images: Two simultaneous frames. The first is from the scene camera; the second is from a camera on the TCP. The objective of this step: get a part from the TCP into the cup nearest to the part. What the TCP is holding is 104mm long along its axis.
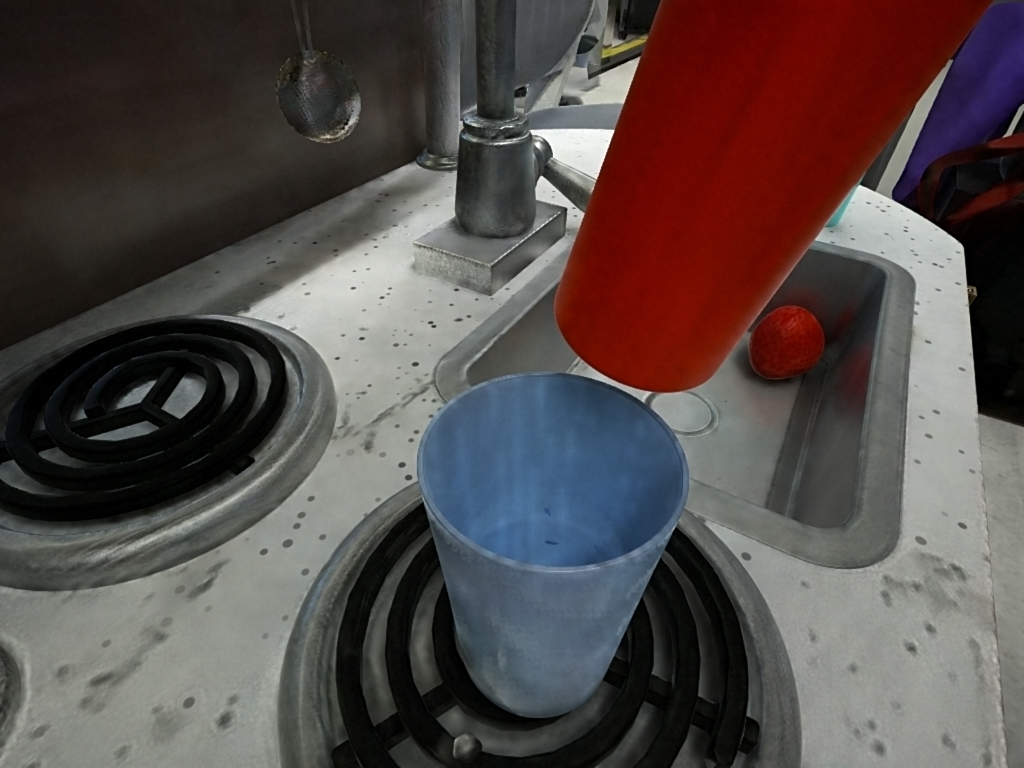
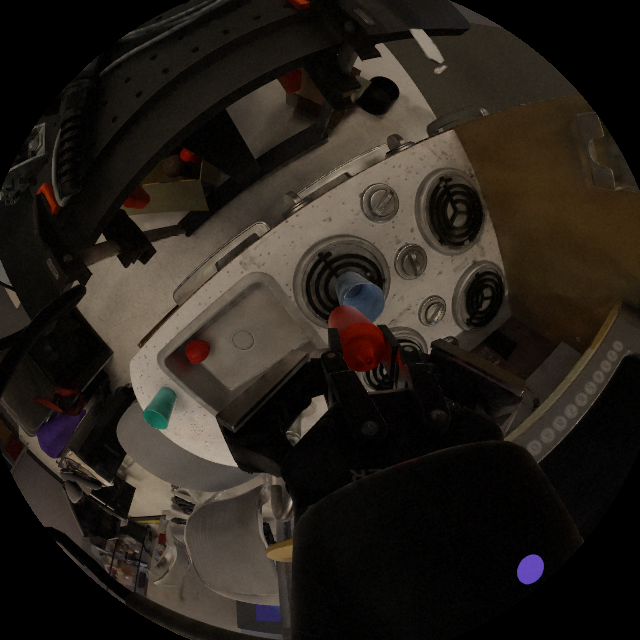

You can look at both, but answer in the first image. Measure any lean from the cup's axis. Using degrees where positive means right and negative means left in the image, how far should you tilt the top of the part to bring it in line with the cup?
-13°
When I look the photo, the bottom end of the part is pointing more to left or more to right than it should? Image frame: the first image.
left
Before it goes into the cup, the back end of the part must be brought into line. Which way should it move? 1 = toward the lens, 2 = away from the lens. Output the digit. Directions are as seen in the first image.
2
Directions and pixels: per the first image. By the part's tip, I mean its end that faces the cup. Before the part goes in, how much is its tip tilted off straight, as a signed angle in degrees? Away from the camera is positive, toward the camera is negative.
+7°
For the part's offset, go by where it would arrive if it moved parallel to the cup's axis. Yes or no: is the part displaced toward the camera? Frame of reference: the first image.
No
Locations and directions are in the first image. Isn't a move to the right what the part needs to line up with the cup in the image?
No
